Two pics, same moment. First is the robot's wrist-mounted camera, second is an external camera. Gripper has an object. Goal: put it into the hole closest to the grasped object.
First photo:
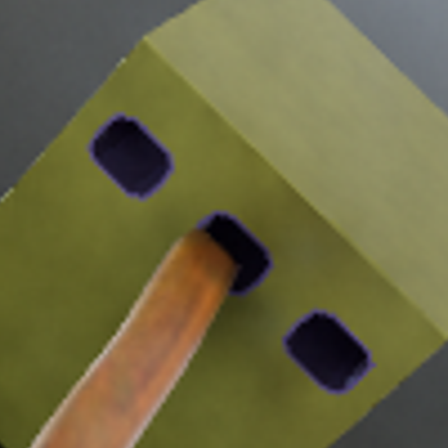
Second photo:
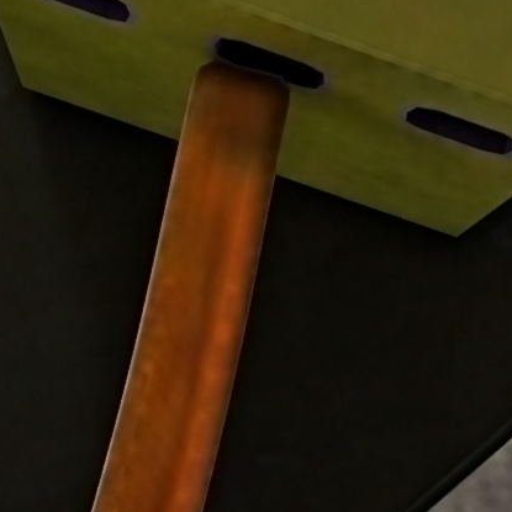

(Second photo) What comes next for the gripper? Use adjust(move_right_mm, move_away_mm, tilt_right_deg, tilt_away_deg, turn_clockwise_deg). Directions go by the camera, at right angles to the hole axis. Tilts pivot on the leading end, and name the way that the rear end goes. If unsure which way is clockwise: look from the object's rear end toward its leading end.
adjust(1.9, -2.5, -6, 3, 0)
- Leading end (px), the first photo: [206, 257]
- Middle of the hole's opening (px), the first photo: [229, 253]
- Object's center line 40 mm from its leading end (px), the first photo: [125, 381]
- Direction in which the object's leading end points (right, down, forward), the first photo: [0.32, -0.36, 0.88]
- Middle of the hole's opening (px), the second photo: [269, 63]
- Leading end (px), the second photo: [245, 72]
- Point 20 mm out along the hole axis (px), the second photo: [199, 261]
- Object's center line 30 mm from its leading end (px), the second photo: [175, 377]
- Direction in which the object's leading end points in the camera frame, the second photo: [0.19, -0.95, 0.26]
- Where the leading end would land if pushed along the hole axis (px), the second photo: [248, 63]
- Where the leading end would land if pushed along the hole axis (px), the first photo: [208, 254]
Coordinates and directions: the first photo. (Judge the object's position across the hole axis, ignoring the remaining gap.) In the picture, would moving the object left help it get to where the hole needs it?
No
